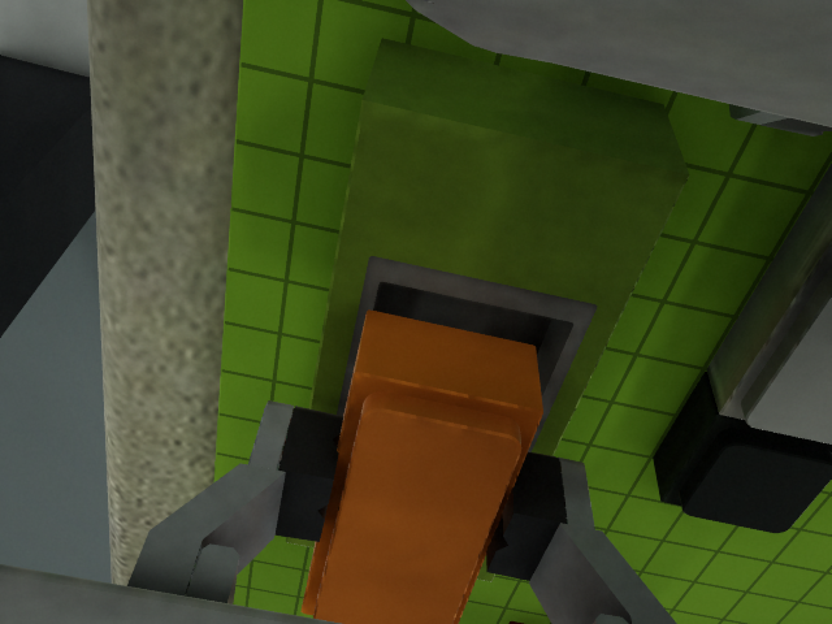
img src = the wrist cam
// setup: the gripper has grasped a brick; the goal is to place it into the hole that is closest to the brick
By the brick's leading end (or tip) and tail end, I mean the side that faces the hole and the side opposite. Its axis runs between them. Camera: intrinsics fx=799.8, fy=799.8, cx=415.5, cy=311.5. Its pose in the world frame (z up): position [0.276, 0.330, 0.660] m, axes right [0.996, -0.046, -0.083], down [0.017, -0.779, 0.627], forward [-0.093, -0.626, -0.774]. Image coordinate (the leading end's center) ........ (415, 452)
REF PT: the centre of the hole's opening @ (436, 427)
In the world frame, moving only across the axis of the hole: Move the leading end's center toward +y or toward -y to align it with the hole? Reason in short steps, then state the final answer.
Move to the right ≈ 3.9 mm, along [0.99, -0.10, 0.00]
Move away from the viewer ≈ -2.2 mm, along [-0.10, -0.99, 0.00]
y: 3.9 × -0.1 + -2.2 × -0.99 = 1.8 mm
=> +y
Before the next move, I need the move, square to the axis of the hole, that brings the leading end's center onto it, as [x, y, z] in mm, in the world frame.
[4.1, 1.8, 0.0]
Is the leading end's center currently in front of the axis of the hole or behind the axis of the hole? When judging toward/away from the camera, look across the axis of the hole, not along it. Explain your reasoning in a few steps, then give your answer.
Leading end at (415, 452), hole at (436, 427)
Gap along the axis ≈ 5.6 mm
Pushed straight in, it lands at (417, 432)
Its miss has a component of 7.2 px away from the viewer
Scale that way ≈ 3.28 px/mm
Offset = 7.2 / 3.28 = 2.2 mm
=> Behind
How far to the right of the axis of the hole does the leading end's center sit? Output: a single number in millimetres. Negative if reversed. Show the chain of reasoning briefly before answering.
Leading end at (415, 452), hole at (436, 427)
Gap along the axis ≈ 5.6 mm
Pushed straight in, it lands at (417, 432)
Its miss has a component of 18.8 px to the left
Scale that way ≈ 4.81 px/mm
Offset = 18.8 / 4.81 = 3.9 mm
=> -3.9
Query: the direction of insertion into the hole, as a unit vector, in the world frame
[0.00, 0.00, -1.00]
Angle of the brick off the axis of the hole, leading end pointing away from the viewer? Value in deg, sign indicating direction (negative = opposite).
6
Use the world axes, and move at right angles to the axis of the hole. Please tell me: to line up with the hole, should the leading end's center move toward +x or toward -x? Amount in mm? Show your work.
Move to the right ≈ 3.9 mm, along [0.99, -0.10, 0.00]
Move away from the viewer ≈ -2.2 mm, along [-0.10, -0.99, 0.00]
x: 3.9 × 0.99 + -2.2 × -0.1 = 4.1 mm
=> +x, 4.1 mm
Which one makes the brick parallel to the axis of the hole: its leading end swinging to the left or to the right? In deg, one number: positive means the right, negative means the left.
1
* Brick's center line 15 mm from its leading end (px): (410, 507)
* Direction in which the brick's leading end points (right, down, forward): [0.06, -0.54, 0.84]
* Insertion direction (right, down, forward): [0.08, -0.63, 0.77]
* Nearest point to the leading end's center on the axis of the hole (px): (434, 447)
